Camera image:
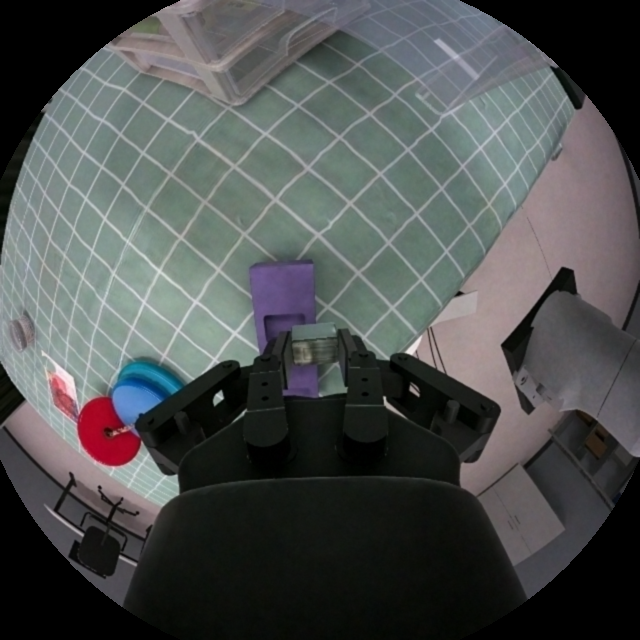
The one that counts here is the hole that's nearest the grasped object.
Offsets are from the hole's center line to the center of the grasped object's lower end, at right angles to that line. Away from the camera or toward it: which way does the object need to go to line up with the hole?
away
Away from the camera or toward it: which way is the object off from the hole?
toward
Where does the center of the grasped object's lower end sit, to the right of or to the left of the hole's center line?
Right
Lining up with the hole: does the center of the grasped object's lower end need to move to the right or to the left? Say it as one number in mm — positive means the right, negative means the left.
-21
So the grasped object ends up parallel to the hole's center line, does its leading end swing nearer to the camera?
No
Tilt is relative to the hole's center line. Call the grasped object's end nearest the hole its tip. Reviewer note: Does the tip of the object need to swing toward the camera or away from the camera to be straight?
The tip needs to swing 11° away from the camera.
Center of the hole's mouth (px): [285, 328]
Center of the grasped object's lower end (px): [313, 336]
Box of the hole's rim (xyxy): [263, 313, 306, 343]
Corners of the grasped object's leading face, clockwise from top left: [290, 324], [335, 321], [335, 346], [293, 349]
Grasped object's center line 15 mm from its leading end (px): [315, 349]
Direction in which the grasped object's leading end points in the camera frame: [-0.08, -0.53, 0.84]
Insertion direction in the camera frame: [-0.08, -0.36, 0.93]
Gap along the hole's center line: 20 mm
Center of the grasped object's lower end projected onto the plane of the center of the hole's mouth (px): [312, 325]
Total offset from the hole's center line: 22 mm
